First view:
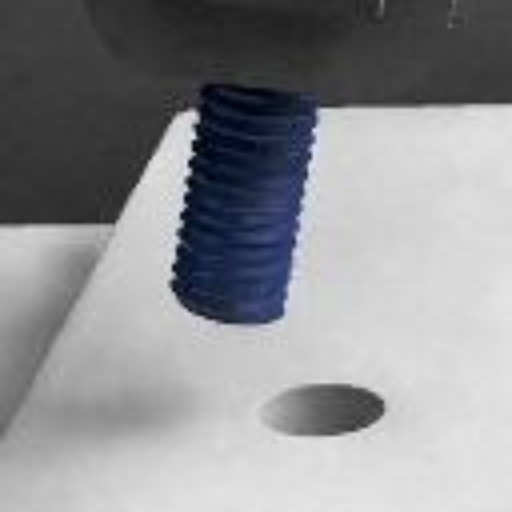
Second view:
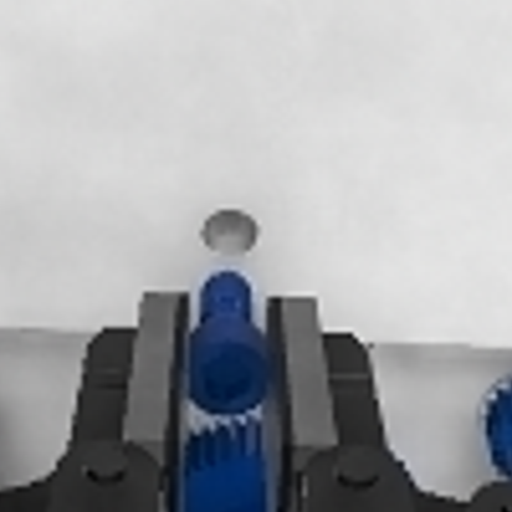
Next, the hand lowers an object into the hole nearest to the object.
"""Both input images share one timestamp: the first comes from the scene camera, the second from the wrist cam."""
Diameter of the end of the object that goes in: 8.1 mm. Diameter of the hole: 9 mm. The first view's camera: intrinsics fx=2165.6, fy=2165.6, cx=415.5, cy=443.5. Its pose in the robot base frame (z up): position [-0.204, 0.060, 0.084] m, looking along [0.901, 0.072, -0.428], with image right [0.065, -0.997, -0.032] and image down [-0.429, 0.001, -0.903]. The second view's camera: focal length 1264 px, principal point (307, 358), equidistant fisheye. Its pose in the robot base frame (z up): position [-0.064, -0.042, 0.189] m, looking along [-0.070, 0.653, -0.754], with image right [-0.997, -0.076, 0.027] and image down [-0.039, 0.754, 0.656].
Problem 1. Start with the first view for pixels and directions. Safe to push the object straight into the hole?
Not yet. Tilt the object's back end 12° left and 3° away from the camera, pivoting on its leading end. Shift the object 6.1 mm right and 1.0 mm towards the camera. Then push it straight in.
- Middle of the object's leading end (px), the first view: (226, 301)
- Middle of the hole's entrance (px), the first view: (320, 408)
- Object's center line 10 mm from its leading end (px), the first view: (248, 167)
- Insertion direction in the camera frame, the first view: [0.03, 0.90, 0.43]
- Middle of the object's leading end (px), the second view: (226, 294)
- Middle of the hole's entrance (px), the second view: (229, 233)
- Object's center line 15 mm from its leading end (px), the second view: (226, 337)
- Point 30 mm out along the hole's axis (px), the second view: (225, 354)
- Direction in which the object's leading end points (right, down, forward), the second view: [-0.05, -0.47, 0.88]
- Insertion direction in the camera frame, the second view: [-0.03, -0.66, 0.75]
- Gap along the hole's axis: 8.2 mm
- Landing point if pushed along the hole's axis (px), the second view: (228, 263)
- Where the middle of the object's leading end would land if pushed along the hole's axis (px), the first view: (234, 407)
